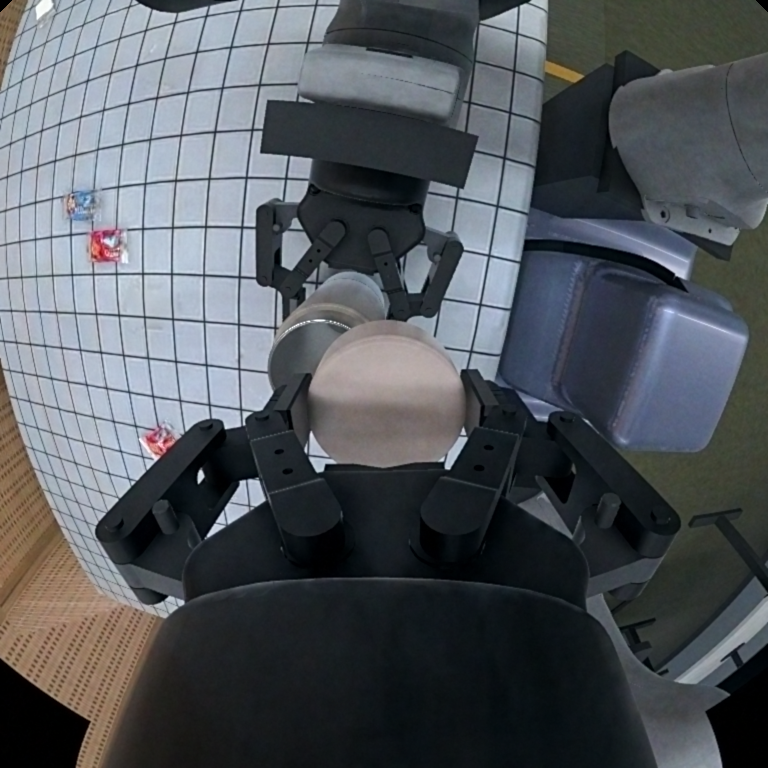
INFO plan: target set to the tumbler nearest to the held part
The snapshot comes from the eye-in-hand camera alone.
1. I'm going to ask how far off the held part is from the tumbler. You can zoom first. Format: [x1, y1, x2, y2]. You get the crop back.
[180, 140, 630, 590]
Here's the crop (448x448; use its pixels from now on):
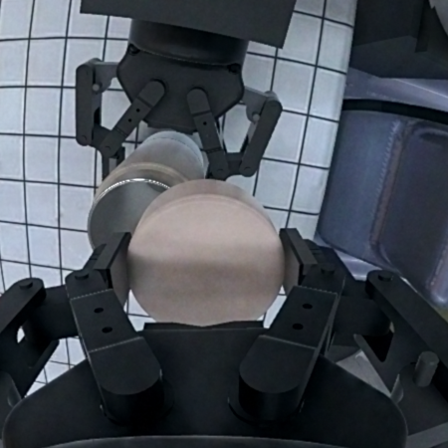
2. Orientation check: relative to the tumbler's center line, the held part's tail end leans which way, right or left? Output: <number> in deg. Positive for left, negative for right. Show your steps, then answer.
Leading end at (205, 247)
20 mm back along its center line: (205, 268)
If it were straight, that would be at (206, 268)
The difference has a component of 0.4 px left
At about 2.47 px/mm, that's 0.4 / 2.47 = 0.2 mm
Its tail end leans asin(0.2 / 20) = 1° that way, so its leading end points right
Answer: +1
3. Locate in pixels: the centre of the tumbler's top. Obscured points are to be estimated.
(141, 233)
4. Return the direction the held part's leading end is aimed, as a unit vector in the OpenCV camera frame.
[0.00, -0.40, 0.92]
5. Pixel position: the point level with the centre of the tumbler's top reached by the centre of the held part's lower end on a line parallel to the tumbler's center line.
(205, 234)
